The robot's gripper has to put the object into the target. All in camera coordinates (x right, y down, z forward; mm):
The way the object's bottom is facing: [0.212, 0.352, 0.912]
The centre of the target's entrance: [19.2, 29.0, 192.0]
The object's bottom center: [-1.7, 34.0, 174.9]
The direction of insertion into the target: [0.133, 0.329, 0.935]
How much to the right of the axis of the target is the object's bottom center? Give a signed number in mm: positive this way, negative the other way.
-18.9

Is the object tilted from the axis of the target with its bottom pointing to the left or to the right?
Right

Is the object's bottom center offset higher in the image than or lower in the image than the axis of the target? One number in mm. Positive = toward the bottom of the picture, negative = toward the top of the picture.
10.4

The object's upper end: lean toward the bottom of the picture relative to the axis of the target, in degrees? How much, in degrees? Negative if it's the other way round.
-2
